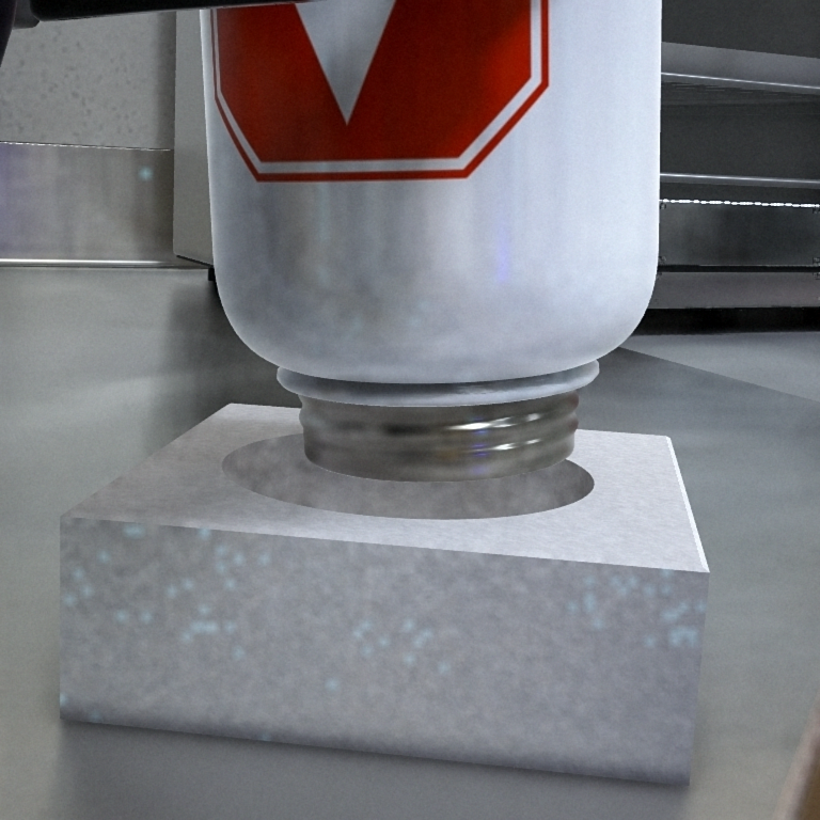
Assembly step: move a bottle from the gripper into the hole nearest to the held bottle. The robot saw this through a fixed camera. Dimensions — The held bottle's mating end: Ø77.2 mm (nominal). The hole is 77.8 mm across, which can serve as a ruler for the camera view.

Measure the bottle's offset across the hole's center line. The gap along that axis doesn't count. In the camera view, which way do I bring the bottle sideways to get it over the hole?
To the left

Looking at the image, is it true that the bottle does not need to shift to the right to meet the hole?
Yes

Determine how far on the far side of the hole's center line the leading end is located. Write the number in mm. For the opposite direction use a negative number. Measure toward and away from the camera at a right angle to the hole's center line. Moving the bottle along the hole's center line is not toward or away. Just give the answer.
3.6

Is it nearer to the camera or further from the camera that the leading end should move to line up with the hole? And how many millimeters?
3.6 mm nearer

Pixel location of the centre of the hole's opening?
(408, 468)

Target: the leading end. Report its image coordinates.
(439, 449)

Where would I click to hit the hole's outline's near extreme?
(403, 518)

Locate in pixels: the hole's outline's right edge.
(593, 478)

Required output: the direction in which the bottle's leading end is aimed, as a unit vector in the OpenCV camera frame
[0.03, 0.98, 0.20]

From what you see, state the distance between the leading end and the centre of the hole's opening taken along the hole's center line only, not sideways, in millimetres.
3.7

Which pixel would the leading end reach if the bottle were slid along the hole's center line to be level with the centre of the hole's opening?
(438, 466)
